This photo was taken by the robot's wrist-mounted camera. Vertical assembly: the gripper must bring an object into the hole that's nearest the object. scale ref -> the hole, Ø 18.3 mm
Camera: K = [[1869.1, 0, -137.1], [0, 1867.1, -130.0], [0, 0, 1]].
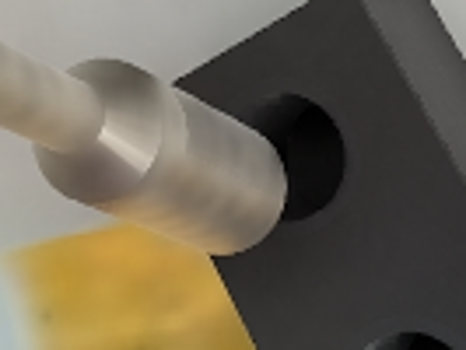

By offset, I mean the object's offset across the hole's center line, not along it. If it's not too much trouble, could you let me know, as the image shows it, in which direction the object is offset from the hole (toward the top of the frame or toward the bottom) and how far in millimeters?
Toward the bottom of the frame, 4 mm

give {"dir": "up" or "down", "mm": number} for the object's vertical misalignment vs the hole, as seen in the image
{"dir": "down", "mm": 4}

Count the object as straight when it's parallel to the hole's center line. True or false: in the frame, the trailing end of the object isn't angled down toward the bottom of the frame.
True

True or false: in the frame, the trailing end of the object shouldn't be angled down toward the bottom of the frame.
False

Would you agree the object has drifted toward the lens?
Yes

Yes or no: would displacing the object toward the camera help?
No

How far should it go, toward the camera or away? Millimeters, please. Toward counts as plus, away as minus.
-3 mm
